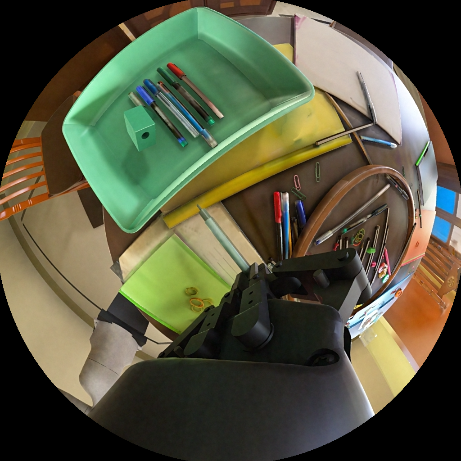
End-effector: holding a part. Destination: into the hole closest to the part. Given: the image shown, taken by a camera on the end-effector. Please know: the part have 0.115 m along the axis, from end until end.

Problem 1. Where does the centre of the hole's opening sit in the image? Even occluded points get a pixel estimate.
(145, 135)
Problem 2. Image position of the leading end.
(197, 204)
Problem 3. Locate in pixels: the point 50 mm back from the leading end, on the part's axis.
(229, 246)
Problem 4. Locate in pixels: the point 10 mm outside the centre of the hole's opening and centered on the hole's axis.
(148, 140)
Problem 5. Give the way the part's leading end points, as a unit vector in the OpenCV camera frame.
[-0.61, -0.79, 0.02]
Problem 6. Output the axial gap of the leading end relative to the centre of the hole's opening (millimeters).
102 mm
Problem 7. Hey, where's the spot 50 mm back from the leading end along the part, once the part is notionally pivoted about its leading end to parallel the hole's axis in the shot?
(227, 246)
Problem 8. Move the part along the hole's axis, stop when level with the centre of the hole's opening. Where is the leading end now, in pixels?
(150, 137)
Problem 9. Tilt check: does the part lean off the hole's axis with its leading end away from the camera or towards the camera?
away
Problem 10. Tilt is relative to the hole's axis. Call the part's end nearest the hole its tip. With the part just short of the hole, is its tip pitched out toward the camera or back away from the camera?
Back away from the camera
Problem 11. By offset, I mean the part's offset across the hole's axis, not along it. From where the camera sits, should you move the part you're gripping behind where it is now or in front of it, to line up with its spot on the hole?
In front
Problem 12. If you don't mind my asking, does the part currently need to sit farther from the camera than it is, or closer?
closer
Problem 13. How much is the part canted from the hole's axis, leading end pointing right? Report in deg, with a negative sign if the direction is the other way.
-1
